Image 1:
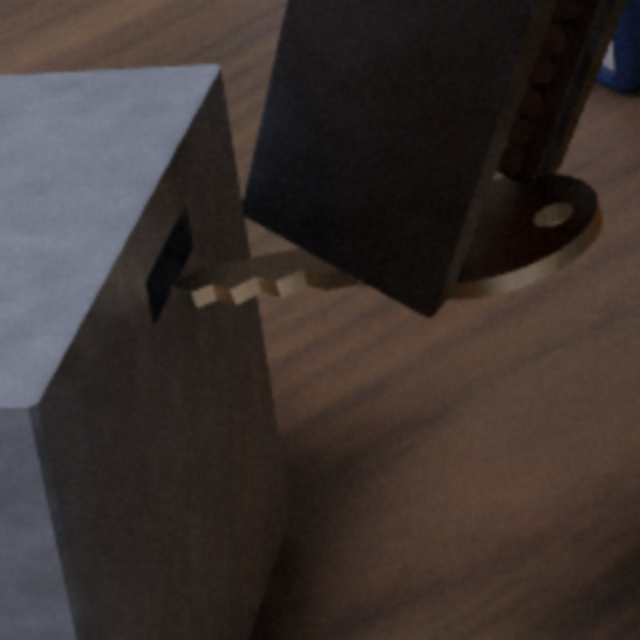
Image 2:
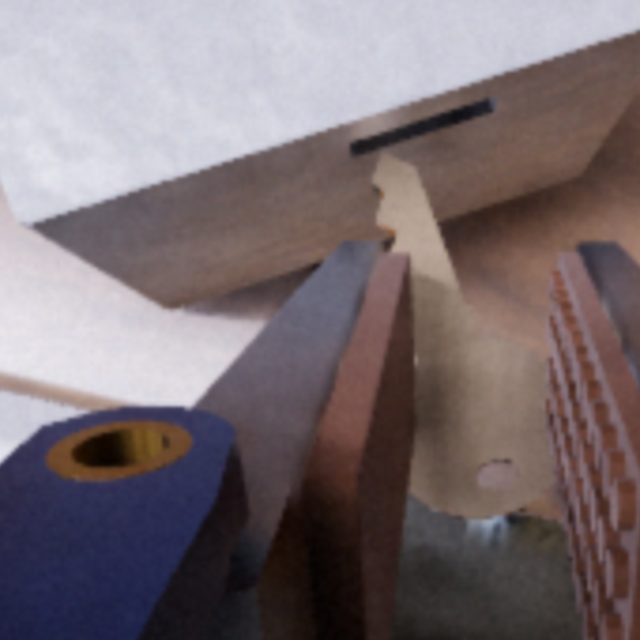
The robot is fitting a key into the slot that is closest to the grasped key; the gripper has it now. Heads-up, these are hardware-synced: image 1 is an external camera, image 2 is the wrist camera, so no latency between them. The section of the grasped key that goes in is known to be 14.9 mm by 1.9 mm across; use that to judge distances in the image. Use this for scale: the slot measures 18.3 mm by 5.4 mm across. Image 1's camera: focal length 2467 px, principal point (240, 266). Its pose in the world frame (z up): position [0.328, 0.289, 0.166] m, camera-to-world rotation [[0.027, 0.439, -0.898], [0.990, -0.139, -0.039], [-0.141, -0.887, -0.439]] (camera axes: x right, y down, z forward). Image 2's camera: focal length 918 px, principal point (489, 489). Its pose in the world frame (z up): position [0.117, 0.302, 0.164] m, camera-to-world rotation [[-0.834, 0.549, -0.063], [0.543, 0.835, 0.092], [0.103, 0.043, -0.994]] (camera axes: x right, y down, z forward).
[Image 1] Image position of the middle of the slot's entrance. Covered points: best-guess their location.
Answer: (170, 263)

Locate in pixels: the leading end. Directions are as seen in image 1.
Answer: (173, 292)

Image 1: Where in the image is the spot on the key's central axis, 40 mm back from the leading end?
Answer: (545, 226)

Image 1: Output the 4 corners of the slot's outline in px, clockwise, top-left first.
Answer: (186, 202), (193, 246), (153, 328), (145, 282)

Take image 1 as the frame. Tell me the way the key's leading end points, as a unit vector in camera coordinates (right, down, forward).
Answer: [-0.93, 0.17, 0.34]

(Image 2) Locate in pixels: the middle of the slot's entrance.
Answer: (423, 127)

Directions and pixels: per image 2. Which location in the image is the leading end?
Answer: (384, 155)

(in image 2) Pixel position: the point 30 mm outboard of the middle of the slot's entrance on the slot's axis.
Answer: (506, 366)

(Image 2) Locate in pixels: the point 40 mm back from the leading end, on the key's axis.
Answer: (492, 469)

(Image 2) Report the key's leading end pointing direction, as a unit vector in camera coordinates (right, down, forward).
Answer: [-0.32, -0.94, 0.09]

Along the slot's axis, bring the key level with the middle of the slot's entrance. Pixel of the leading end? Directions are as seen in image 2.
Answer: (380, 142)

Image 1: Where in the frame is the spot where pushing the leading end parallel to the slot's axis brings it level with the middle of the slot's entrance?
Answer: (158, 293)

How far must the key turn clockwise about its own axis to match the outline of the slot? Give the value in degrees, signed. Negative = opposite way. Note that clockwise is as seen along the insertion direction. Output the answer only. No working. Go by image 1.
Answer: +1

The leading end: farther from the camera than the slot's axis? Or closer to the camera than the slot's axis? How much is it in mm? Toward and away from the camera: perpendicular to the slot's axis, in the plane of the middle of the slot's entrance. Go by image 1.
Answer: closer, 5 mm

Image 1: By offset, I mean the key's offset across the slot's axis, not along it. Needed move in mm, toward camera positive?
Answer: -5 mm

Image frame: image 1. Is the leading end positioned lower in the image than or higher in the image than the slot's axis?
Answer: lower

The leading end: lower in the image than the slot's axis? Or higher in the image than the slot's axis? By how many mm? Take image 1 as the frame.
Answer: lower, 3 mm

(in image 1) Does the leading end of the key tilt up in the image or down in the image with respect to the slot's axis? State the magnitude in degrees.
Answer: down, 8 degrees

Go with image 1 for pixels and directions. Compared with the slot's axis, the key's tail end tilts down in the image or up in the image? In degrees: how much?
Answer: up, 8 degrees

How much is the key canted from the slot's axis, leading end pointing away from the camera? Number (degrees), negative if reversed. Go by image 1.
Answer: +5

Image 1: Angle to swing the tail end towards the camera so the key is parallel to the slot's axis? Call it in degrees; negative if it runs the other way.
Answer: -5
